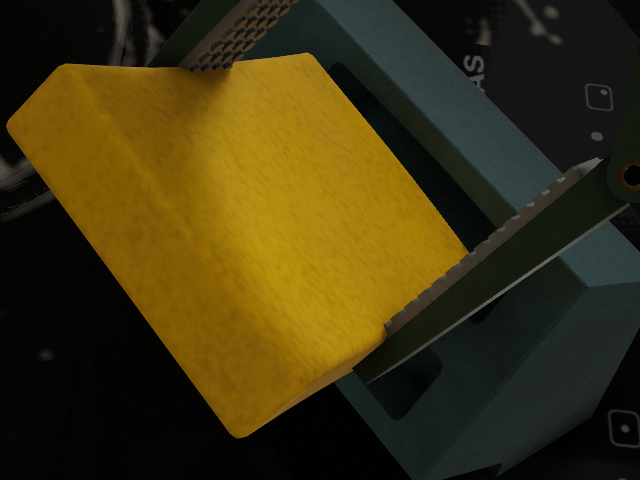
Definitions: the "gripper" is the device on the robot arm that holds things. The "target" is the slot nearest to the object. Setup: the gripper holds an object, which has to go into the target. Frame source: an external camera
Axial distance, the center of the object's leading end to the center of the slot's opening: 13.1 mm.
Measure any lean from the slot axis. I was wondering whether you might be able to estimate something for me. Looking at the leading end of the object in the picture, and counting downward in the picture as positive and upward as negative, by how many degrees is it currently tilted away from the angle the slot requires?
-6°
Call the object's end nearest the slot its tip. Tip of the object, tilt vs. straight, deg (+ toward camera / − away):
-13°
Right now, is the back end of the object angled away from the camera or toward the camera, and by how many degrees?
Toward the camera, 13 degrees
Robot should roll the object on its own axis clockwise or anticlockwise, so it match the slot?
anticlockwise
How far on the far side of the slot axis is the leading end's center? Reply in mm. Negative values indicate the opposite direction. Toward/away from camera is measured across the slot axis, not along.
0.0
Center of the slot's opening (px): (405, 187)
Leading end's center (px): (377, 187)
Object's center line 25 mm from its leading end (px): (339, 197)
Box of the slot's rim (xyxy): [293, 55, 531, 328]
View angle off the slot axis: 35°
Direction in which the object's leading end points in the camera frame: [0.42, -0.14, 0.90]
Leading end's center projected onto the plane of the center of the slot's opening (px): (405, 187)
